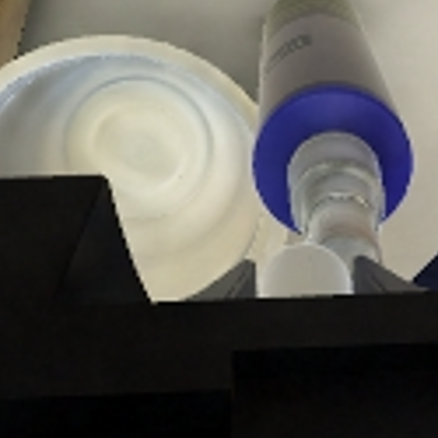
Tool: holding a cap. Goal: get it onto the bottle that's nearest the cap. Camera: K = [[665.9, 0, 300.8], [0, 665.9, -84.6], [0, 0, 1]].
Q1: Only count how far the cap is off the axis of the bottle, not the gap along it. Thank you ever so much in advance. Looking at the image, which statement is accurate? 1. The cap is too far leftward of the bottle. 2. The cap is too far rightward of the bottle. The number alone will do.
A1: 1
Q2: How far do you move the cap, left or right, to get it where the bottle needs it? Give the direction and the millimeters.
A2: 10.6 mm right
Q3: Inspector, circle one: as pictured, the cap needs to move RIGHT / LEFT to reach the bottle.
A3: Right
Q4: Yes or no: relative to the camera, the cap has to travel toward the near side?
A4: Yes
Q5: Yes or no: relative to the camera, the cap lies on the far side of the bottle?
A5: Yes
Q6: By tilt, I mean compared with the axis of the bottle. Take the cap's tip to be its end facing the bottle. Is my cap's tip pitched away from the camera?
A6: Yes.
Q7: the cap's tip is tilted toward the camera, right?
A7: no
